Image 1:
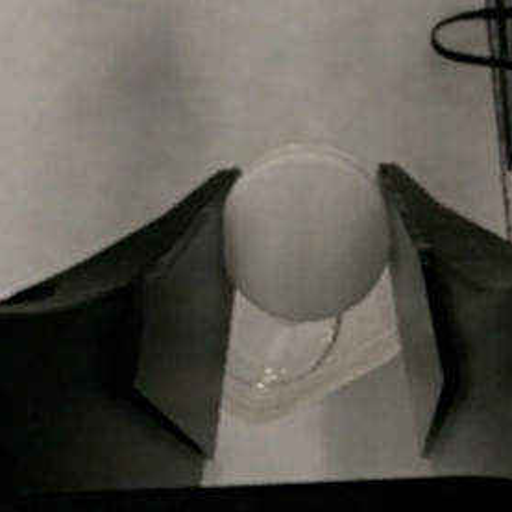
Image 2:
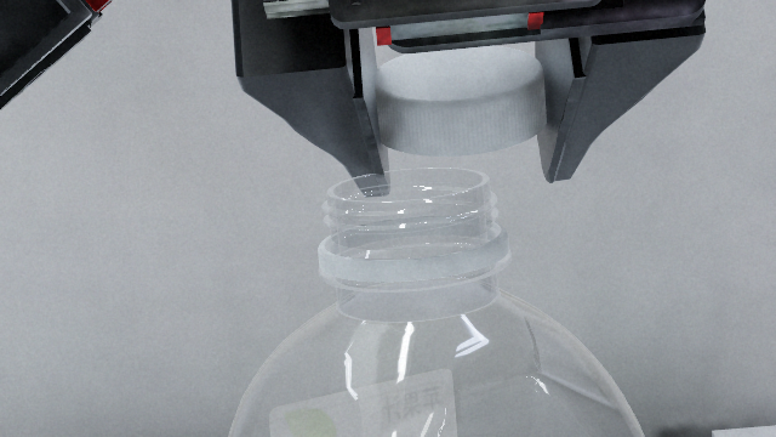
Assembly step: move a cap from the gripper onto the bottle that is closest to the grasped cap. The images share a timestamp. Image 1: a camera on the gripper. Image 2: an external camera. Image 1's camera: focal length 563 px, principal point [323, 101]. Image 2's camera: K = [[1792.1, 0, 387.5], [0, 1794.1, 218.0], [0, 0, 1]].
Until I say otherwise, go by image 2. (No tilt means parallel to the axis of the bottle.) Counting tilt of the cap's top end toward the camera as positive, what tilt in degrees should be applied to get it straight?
-11°

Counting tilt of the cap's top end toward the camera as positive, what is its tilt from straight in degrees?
11°

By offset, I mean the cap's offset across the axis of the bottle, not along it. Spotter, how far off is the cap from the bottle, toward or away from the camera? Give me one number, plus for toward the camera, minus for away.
-22.7 mm

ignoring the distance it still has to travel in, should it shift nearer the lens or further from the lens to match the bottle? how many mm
nearer the lens, 22.7 mm

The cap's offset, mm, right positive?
12.4 mm

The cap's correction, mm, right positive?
-12.4 mm

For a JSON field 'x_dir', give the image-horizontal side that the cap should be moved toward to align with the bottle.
left
